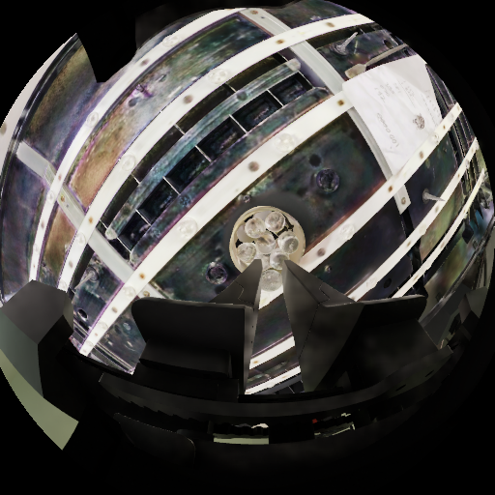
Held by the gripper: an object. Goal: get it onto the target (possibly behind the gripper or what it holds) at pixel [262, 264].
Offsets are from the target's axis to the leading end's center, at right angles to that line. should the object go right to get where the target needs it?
no

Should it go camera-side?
No.
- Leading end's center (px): [270, 280]
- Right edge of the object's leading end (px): [282, 277]
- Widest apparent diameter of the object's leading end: 25 px
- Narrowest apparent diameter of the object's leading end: 21 px
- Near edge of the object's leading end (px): [267, 269]
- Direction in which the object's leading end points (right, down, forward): [0.02, -0.41, 0.91]
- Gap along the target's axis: 31.3 mm
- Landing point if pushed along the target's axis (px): [263, 259]
